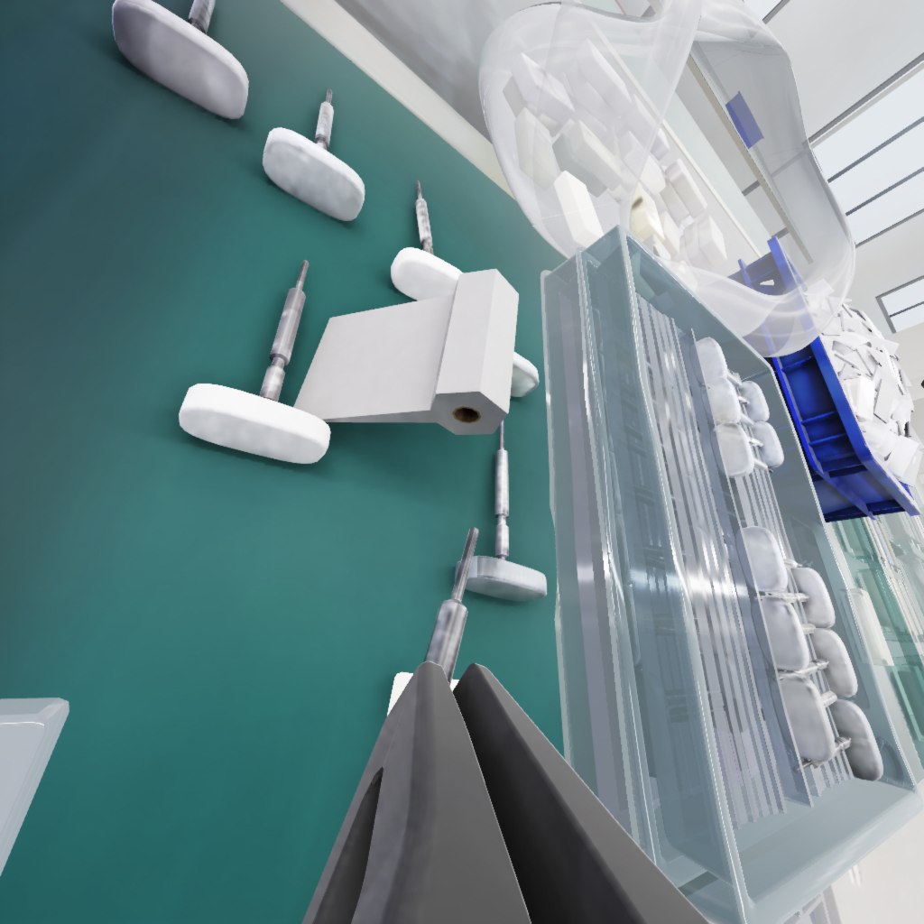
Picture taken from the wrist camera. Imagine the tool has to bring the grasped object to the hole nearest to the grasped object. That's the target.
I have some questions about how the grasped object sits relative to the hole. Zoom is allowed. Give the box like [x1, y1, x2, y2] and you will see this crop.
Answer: [310, 290, 650, 630]
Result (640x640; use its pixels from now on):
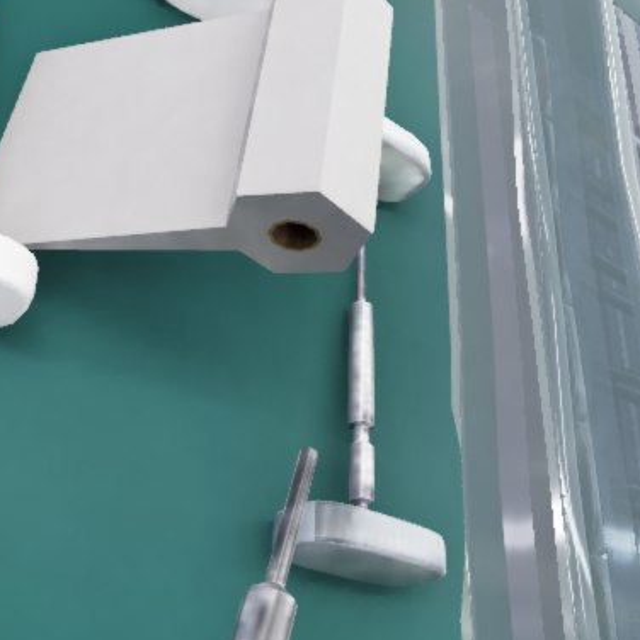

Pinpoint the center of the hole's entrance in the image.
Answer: [294, 236]

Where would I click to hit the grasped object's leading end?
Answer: [309, 449]

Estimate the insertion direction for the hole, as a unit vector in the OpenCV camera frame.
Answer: [0.13, -0.88, 0.46]

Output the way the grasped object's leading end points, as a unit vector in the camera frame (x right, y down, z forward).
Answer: [0.24, -0.72, 0.65]

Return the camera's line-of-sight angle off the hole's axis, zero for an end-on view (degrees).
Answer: 55 deg

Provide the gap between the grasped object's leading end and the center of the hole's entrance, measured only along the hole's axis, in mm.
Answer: 33 mm

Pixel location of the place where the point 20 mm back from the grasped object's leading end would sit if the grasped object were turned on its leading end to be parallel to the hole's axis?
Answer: [290, 620]

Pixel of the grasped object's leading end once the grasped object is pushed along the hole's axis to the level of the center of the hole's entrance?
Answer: [335, 233]

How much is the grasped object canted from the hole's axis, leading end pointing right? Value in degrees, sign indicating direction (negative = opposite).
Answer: +7

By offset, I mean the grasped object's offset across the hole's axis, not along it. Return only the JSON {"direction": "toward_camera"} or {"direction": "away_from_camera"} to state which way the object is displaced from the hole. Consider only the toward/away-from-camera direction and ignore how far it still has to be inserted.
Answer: {"direction": "toward_camera"}

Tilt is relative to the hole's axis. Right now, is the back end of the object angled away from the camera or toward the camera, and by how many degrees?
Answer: Toward the camera, 13 degrees

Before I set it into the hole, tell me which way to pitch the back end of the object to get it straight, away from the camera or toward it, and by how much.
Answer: Away from the camera by 13°

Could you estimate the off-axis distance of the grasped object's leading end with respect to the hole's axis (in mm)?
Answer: 6 mm
